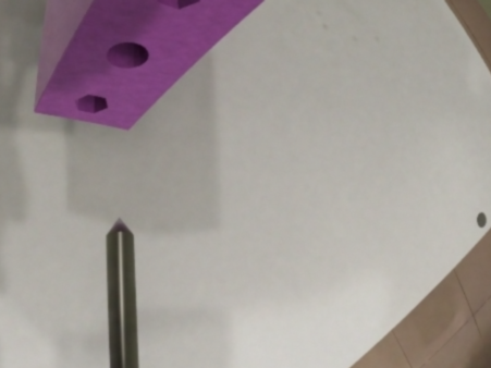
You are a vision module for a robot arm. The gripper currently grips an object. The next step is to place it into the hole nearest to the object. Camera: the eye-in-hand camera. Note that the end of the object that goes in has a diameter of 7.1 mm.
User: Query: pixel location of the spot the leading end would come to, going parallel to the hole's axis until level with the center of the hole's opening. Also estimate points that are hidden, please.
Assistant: [118, 40]

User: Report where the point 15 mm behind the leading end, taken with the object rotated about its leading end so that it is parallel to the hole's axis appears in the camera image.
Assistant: [121, 309]

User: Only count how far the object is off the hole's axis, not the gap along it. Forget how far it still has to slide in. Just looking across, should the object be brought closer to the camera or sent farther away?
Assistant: farther away

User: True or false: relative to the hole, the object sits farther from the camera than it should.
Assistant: False

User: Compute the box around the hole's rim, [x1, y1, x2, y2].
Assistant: [106, 42, 148, 68]

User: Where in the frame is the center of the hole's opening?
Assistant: [127, 55]

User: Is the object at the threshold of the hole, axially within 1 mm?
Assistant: No

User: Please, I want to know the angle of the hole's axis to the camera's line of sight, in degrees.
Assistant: 49

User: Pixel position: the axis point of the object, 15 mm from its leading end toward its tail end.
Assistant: [122, 309]

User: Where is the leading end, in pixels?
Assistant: [119, 217]

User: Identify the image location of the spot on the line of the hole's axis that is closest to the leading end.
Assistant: [130, 226]

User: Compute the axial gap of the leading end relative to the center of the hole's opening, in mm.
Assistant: 37.8

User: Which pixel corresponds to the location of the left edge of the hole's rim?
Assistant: [106, 56]
